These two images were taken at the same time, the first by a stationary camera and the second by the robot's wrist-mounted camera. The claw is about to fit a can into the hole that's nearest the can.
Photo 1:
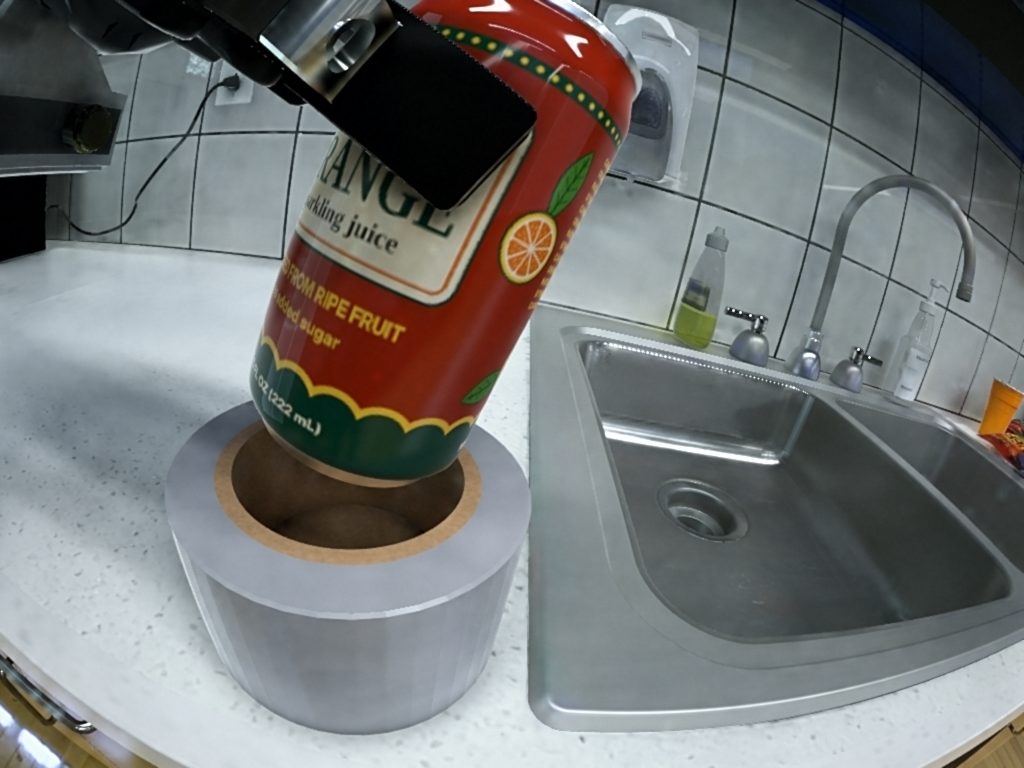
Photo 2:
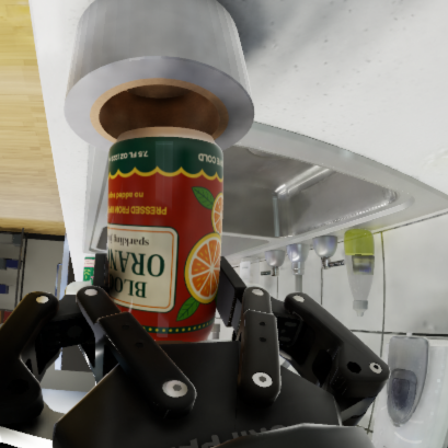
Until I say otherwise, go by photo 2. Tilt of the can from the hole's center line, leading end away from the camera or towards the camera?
Towards
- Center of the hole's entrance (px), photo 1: (348, 465)
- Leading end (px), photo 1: (349, 427)
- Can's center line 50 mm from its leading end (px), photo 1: (423, 246)
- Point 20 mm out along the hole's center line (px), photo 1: (349, 397)
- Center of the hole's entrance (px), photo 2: (159, 121)
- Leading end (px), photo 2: (165, 138)
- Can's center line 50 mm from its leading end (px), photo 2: (164, 236)
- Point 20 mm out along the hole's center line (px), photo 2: (159, 155)
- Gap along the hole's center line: 10.0 mm
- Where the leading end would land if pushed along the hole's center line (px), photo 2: (165, 121)
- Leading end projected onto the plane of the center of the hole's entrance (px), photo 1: (348, 458)
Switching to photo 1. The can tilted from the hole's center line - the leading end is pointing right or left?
Left
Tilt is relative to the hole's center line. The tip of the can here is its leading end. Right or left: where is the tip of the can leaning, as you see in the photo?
left
